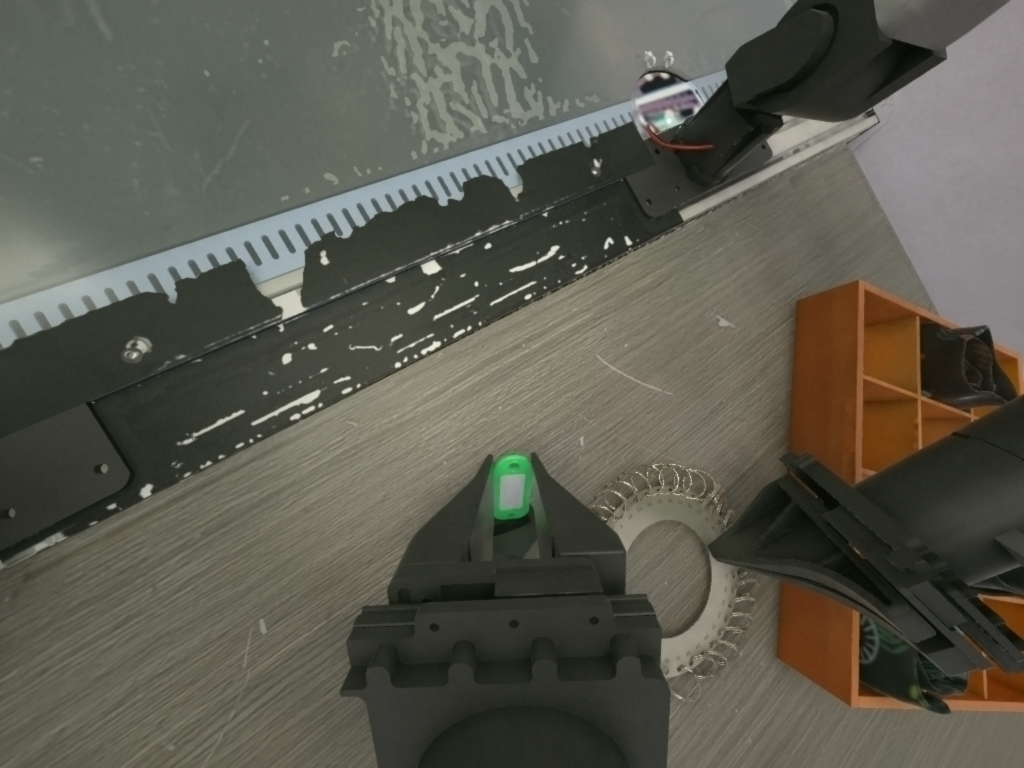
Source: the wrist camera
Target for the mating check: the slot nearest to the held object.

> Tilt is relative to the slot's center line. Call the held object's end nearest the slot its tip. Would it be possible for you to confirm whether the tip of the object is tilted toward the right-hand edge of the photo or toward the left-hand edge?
It is tilted toward the left-hand edge.

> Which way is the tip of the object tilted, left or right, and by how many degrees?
Left, 5.4 degrees

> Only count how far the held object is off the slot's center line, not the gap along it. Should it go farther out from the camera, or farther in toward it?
Farther in toward the camera, 2.9 mm.

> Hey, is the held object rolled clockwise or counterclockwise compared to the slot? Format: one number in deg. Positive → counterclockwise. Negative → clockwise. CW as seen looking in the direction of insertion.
-12.1

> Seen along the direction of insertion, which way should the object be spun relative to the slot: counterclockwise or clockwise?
It should be spun counterclockwise.

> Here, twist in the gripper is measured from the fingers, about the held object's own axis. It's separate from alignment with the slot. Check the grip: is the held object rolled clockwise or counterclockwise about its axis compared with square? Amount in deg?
7.5° counterclockwise
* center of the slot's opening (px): (509, 525)
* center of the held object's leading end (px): (510, 517)
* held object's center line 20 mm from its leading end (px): (511, 495)
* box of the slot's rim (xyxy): [487, 514, 530, 537]
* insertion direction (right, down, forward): [0.05, 0.86, 0.50]
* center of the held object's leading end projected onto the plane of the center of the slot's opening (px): (510, 521)
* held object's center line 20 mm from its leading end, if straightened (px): (508, 495)
